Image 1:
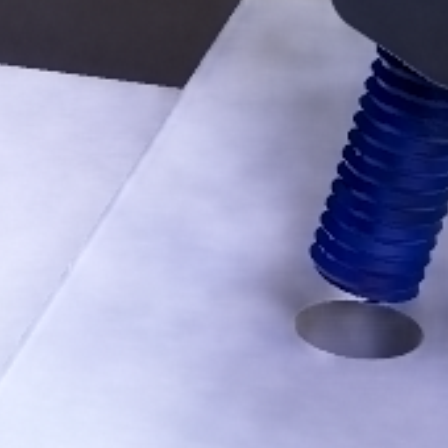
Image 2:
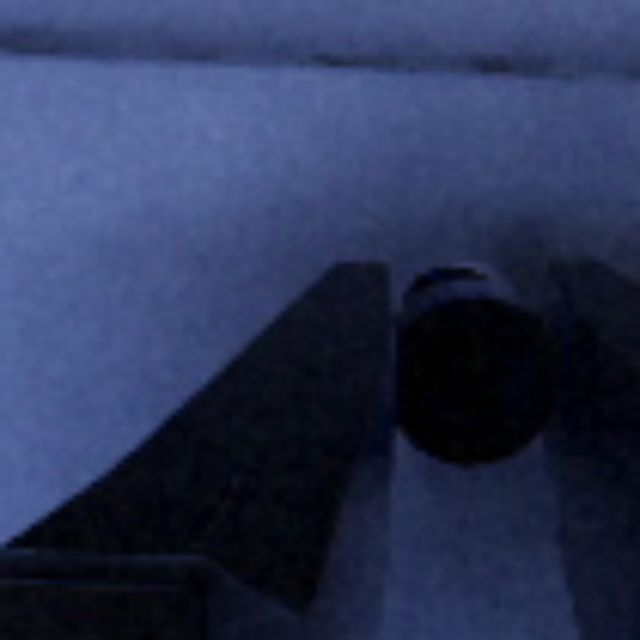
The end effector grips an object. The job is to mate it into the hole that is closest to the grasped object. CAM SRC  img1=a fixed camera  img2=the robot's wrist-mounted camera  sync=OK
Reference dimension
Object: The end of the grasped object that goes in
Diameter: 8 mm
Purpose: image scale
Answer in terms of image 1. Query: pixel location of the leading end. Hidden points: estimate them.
x=362, y=273
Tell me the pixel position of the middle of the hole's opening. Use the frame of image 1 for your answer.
x=358, y=327
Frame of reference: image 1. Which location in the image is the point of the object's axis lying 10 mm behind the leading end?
x=407, y=147
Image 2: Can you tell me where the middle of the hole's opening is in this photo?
x=470, y=310
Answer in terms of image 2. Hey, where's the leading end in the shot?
x=444, y=310
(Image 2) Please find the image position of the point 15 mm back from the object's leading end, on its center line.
x=457, y=345
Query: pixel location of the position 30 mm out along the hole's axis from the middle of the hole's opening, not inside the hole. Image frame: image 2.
x=505, y=308
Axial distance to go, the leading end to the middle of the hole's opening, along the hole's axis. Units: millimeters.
5.7 mm
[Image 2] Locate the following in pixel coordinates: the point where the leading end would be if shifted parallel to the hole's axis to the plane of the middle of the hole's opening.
x=439, y=311
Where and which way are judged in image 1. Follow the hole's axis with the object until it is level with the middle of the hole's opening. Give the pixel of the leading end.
x=354, y=345
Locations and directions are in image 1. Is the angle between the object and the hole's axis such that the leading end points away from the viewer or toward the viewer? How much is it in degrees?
0°
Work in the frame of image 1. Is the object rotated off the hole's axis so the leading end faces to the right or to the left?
left
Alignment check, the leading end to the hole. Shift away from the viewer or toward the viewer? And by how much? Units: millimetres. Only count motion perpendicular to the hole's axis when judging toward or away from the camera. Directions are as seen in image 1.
away, 2.9 mm
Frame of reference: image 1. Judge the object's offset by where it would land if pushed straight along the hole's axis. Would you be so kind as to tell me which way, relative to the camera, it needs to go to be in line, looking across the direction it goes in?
Away from the camera
